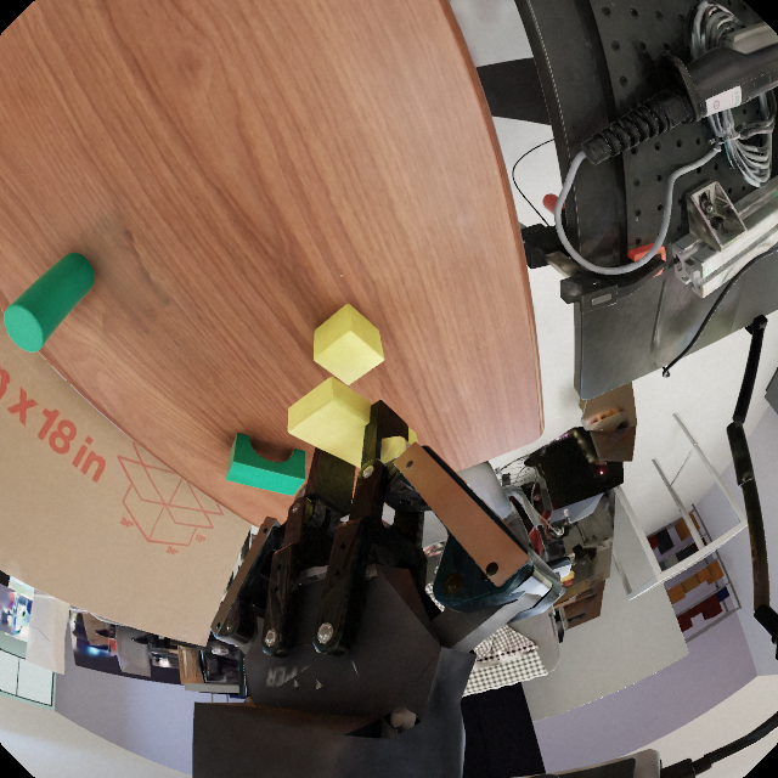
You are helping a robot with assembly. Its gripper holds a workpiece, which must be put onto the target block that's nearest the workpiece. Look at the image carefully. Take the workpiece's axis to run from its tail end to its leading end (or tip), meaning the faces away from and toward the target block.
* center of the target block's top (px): (349, 360)
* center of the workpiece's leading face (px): (355, 420)
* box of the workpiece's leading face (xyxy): [287, 374, 416, 454]
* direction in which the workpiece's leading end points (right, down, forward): [-0.14, -0.74, 0.66]
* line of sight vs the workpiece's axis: 53°
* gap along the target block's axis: 42.5 mm
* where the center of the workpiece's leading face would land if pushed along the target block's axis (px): (350, 363)
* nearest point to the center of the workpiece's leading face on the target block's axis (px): (354, 417)
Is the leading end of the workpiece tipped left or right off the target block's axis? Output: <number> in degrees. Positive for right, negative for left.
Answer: 0
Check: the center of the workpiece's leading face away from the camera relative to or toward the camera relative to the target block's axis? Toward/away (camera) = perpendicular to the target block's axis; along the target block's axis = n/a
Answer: away
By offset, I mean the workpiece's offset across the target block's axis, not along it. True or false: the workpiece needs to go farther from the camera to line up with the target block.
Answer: False
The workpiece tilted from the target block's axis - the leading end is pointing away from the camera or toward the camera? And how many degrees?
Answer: 4° toward
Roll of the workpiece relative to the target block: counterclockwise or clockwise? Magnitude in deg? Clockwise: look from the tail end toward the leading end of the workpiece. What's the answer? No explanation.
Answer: 1° counterclockwise
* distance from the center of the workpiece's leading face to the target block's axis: 2.5 mm
